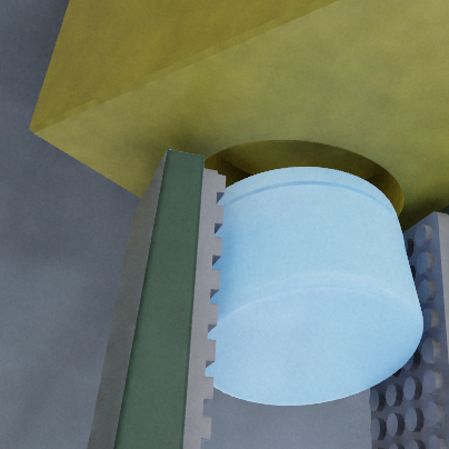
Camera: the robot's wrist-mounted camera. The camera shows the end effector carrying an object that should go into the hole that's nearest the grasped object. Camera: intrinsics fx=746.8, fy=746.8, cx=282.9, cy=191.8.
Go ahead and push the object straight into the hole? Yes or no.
No. Swing the object's back end 10.8 deg left and 15.3 deg away from the camera, pivoting on its leading end. Then guide it straight in.
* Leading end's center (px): (292, 241)
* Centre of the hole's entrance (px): (297, 198)
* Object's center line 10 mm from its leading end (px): (300, 296)
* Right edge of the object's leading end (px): (396, 237)
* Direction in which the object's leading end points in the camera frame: [-0.10, -0.72, 0.69]
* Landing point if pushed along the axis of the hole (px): (297, 198)
